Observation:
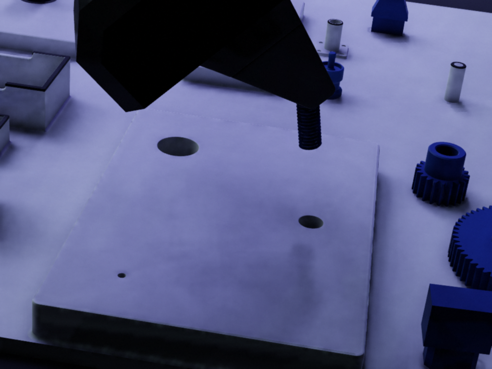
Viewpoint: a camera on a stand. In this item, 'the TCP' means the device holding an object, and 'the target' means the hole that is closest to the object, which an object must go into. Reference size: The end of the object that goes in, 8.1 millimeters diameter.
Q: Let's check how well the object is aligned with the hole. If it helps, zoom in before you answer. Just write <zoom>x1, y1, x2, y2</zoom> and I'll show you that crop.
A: <zoom>210, 50, 400, 240</zoom>
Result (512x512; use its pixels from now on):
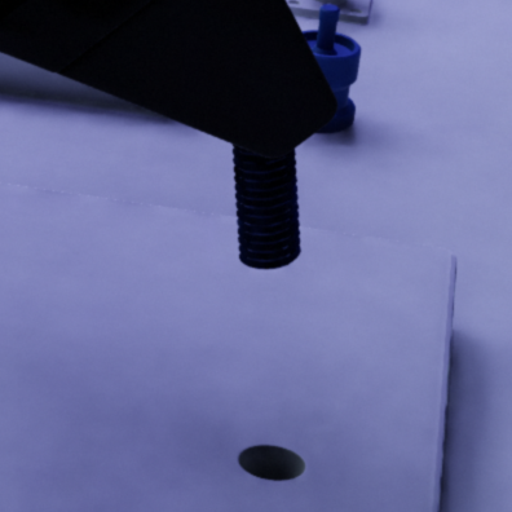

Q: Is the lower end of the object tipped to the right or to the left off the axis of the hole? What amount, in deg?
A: right, 10 deg

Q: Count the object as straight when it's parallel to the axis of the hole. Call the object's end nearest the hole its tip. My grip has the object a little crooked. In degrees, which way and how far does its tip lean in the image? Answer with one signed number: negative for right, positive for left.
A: -10°

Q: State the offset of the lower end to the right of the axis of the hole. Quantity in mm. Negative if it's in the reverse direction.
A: -4

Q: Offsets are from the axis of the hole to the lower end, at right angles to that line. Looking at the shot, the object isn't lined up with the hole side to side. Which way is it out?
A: Left

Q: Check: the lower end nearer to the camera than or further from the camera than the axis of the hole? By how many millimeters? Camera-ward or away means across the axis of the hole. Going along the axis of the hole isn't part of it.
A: 0 mm

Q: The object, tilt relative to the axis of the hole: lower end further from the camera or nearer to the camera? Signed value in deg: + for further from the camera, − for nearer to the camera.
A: 3
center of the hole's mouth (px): (271, 462)
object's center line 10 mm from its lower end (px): (266, 187)
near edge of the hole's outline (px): (269, 478)
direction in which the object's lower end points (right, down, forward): [0.08, 0.85, 0.51]
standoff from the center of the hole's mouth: 31 mm
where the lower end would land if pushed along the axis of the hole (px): (242, 456)
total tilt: 10 deg
